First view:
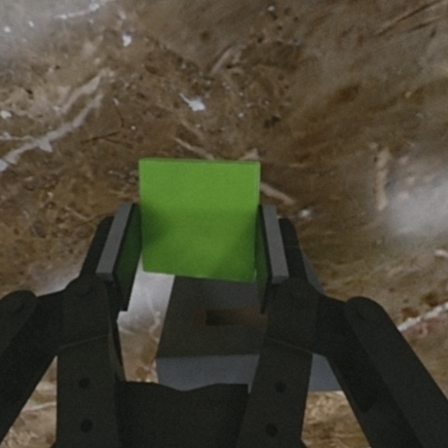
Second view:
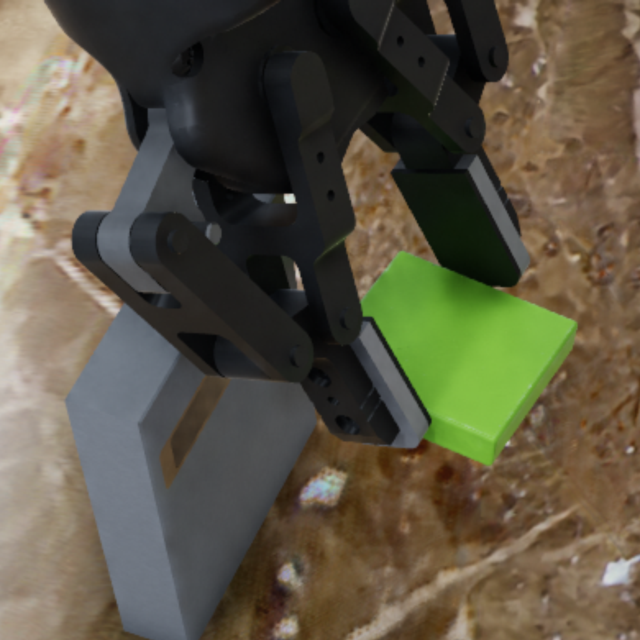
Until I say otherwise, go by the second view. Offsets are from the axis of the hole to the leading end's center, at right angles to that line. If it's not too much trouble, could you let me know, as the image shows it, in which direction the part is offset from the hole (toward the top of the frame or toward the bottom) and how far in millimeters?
Toward the top of the frame, 23.1 mm

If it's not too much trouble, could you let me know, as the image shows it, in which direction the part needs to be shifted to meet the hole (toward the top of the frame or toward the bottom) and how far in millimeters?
Toward the bottom of the frame, 23.1 mm

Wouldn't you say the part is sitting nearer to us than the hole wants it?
No

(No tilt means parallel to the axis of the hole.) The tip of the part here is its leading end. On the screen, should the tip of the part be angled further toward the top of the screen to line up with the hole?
No

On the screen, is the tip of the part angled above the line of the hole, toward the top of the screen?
Yes

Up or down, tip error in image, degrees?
Up 7°

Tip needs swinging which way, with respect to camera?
Away from the camera.
